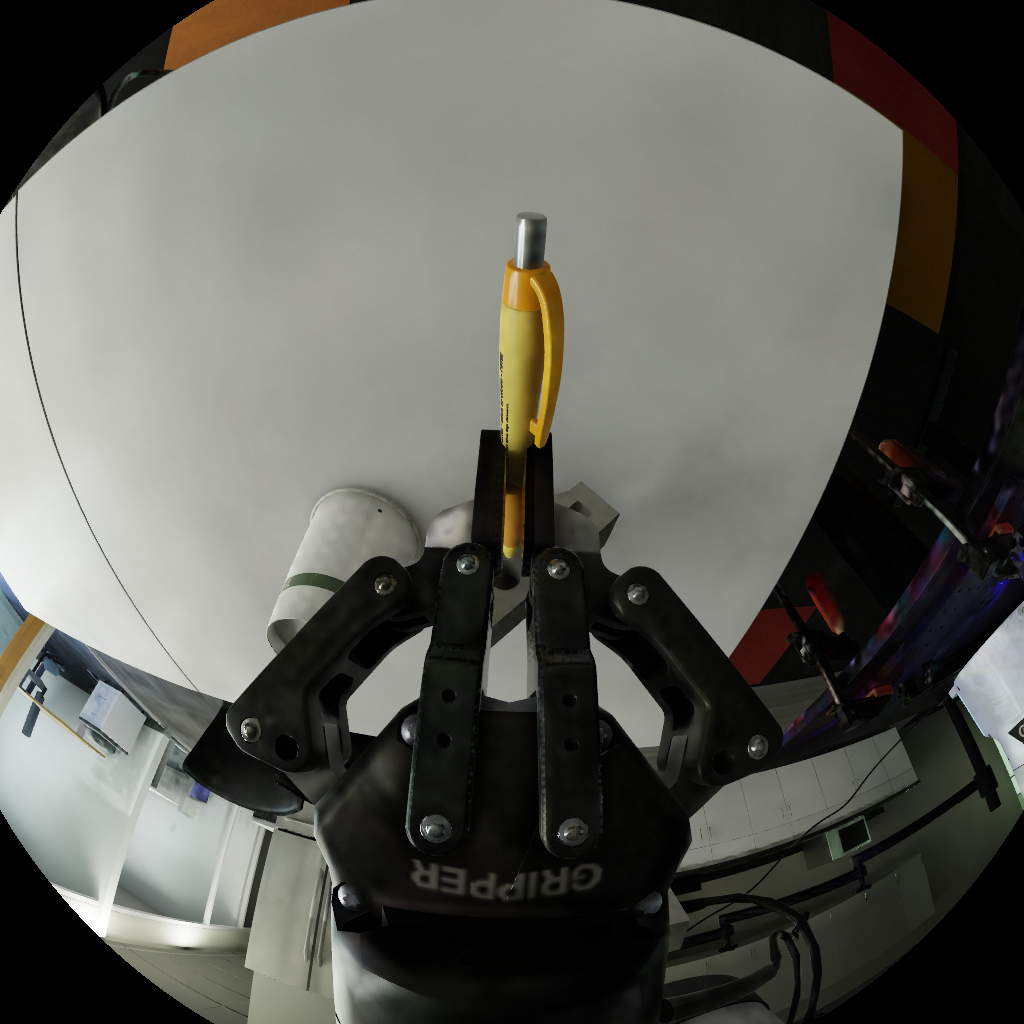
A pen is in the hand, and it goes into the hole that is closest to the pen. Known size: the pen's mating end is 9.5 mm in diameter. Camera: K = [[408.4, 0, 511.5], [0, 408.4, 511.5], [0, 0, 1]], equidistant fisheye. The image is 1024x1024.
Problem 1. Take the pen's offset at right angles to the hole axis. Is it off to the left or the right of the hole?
right
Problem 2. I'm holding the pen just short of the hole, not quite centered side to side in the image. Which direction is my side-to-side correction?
Leftward.
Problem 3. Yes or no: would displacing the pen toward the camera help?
Yes
